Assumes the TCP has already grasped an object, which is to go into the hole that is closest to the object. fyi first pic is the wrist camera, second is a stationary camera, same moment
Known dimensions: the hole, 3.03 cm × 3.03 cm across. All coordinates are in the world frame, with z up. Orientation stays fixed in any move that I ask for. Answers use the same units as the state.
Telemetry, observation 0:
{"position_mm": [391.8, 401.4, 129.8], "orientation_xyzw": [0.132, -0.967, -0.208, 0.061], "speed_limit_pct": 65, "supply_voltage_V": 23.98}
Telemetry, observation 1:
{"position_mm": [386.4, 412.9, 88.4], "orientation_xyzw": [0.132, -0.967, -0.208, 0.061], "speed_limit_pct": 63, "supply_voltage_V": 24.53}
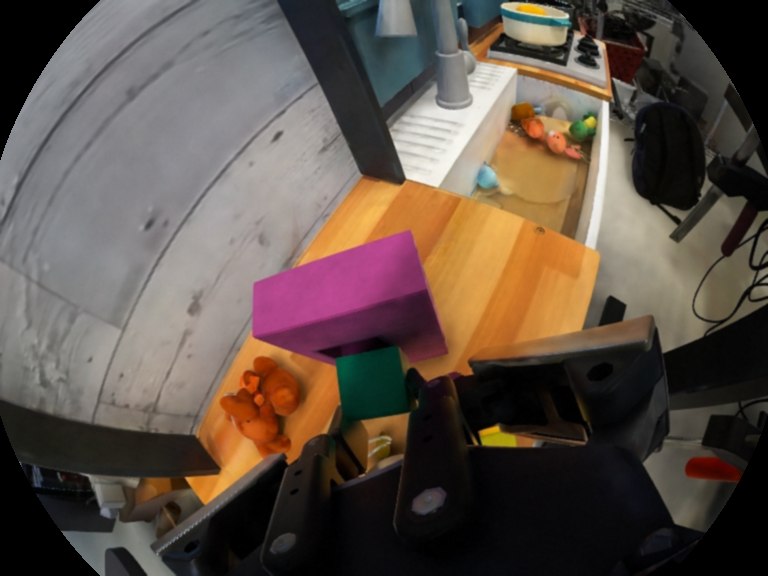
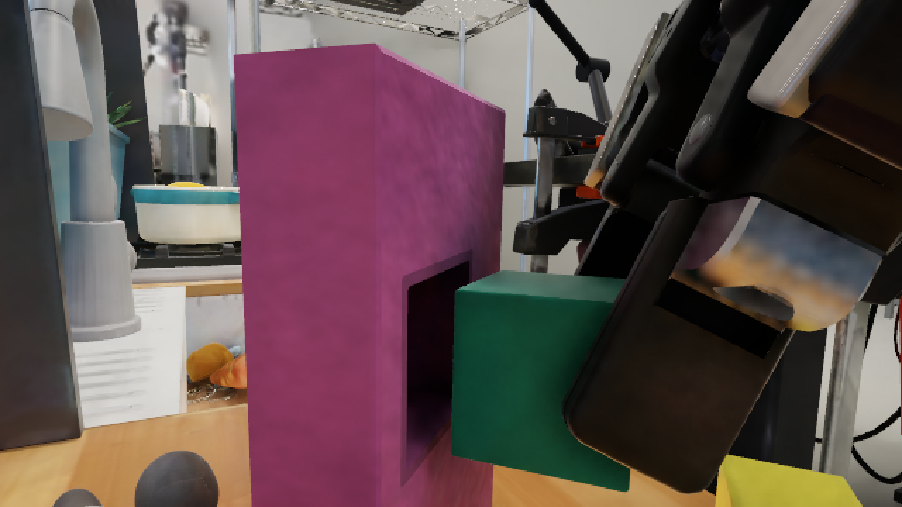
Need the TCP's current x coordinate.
386.4 mm

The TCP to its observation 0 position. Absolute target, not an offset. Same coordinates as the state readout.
[391.8, 401.4, 129.8]
